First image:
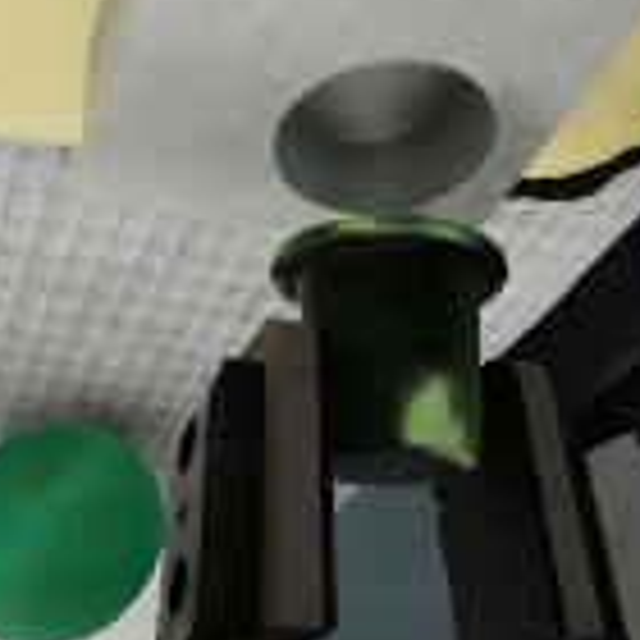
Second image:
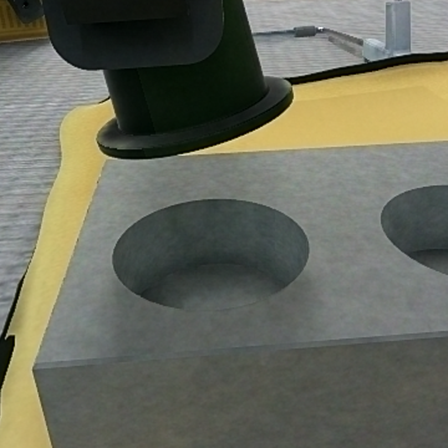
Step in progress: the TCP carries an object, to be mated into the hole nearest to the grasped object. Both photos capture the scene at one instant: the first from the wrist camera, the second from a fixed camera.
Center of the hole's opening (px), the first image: x=386, y=144
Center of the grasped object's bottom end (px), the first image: x=389, y=269
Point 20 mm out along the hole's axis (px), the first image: x=406, y=242
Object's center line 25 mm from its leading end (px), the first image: x=390, y=441
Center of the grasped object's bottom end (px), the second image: x=196, y=118
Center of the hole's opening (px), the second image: x=211, y=245
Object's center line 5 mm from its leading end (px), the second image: x=188, y=90
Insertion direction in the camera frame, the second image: [0.02, 0.90, 0.43]
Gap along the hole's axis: 24.3 mm
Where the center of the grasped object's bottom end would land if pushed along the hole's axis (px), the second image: x=204, y=237
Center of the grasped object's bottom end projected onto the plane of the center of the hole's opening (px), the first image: x=367, y=146
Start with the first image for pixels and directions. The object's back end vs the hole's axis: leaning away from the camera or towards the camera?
Away
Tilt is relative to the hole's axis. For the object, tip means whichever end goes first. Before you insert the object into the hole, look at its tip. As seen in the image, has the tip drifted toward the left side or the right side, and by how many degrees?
The right side, 9 degrees
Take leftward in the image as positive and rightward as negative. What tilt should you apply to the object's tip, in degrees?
9°
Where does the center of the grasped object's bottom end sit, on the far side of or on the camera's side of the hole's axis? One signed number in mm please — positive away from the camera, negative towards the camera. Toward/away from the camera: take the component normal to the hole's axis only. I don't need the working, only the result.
-0.4
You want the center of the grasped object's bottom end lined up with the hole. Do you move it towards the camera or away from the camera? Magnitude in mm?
Away, 0.4 mm
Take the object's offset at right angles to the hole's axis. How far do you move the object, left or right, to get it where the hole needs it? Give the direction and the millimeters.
3.1 mm right
